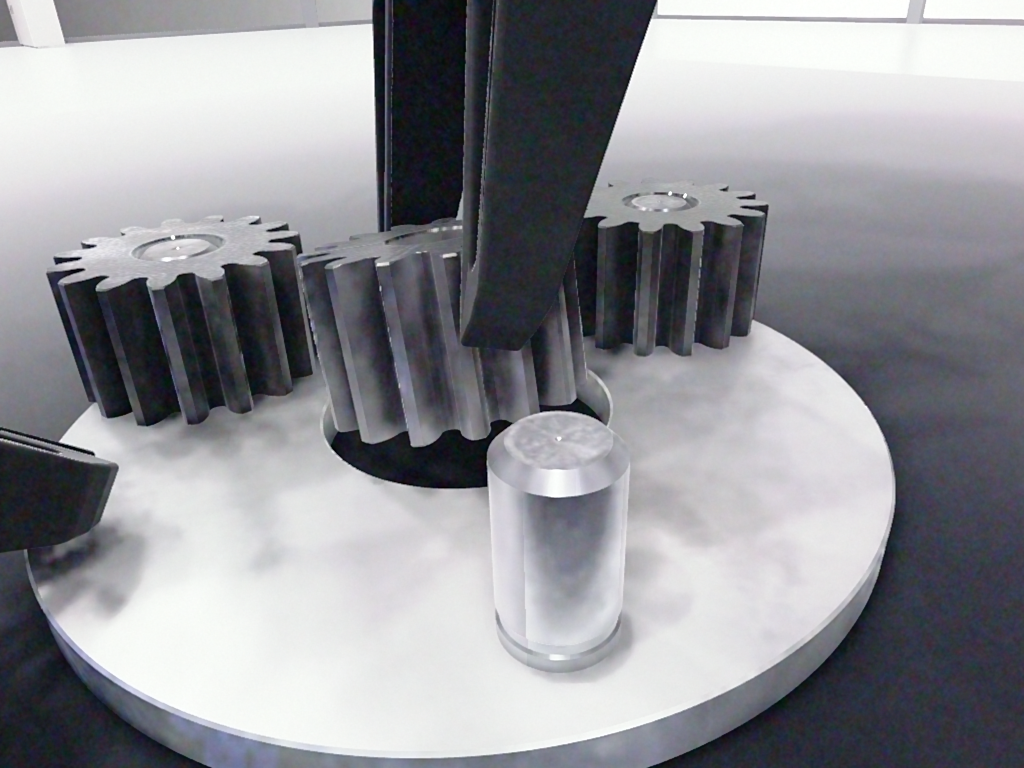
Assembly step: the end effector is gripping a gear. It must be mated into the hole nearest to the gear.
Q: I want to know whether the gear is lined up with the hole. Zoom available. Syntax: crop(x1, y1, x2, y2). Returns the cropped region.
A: crop(50, 60, 680, 690)
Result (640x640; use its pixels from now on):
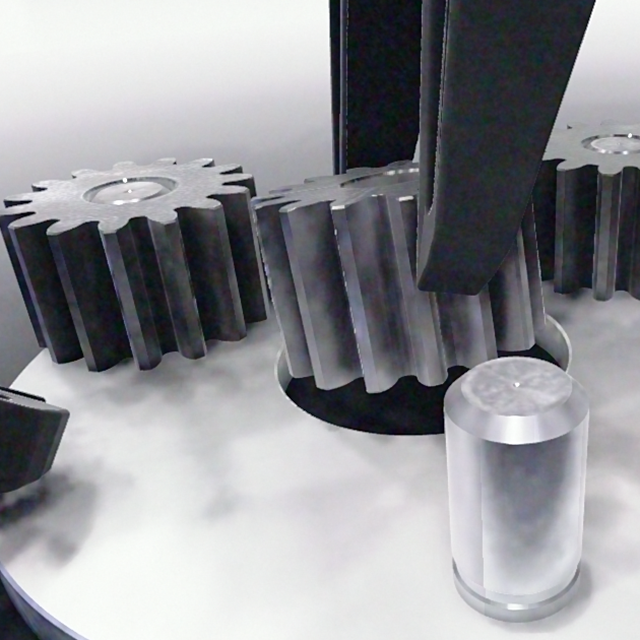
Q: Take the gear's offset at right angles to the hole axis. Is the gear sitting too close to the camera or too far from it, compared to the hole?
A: Too close
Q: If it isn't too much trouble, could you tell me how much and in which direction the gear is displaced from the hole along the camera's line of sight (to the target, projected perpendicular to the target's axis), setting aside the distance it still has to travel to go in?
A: 5.7 mm toward the camera
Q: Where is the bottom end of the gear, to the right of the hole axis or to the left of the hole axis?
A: Left
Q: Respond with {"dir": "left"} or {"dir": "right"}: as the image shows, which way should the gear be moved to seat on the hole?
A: {"dir": "right"}
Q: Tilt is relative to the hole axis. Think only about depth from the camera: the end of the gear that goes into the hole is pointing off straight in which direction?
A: Toward the camera
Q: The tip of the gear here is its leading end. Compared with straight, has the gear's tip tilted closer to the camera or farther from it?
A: Closer to the camera.
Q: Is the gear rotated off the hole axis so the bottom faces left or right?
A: Right
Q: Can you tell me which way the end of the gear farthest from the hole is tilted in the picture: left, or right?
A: Left
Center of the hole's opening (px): (424, 348)
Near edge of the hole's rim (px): (430, 434)
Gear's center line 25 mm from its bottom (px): (390, 185)
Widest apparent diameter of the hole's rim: 293 px
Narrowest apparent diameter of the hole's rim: 145 px
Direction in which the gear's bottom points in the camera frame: [0.13, 0.93, 0.33]
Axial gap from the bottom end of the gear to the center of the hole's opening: 5.3 mm
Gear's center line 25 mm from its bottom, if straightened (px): (406, 190)
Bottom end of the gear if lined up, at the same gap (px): (422, 321)
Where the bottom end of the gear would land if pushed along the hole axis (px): (418, 366)
